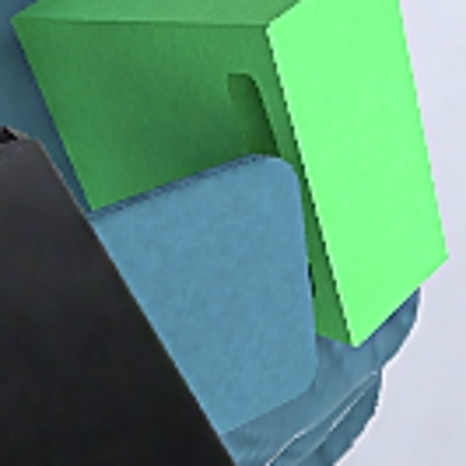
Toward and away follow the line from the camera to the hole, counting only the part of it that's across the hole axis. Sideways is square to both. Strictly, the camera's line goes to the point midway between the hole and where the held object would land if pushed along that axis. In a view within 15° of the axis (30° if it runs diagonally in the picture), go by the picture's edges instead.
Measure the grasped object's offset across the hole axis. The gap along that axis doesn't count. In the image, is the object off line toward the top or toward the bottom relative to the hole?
Toward the bottom
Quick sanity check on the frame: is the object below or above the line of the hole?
Below
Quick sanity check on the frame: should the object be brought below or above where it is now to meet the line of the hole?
Above
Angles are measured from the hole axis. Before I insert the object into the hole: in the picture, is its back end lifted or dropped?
Lifted
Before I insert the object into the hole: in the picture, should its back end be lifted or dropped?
Dropped
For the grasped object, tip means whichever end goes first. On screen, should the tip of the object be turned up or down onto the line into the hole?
up
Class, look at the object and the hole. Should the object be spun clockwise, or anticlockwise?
clockwise
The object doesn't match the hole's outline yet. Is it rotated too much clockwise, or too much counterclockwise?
It's rotated too much counterclockwise.
